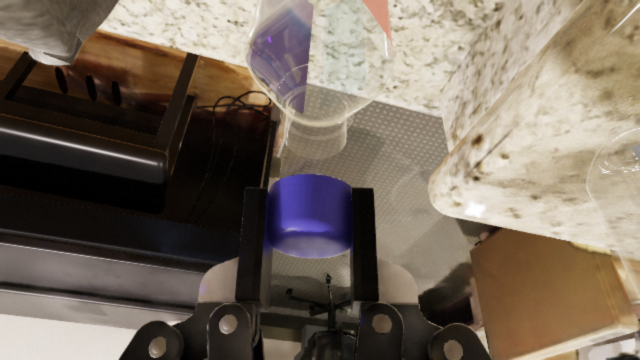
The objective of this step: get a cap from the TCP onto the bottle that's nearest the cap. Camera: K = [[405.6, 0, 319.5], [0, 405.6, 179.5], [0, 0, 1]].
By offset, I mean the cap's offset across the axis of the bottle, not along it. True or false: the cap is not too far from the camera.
True

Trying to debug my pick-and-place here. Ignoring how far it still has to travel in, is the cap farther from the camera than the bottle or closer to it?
Closer

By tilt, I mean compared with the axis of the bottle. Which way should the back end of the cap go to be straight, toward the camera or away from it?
Toward the camera, by 8°.
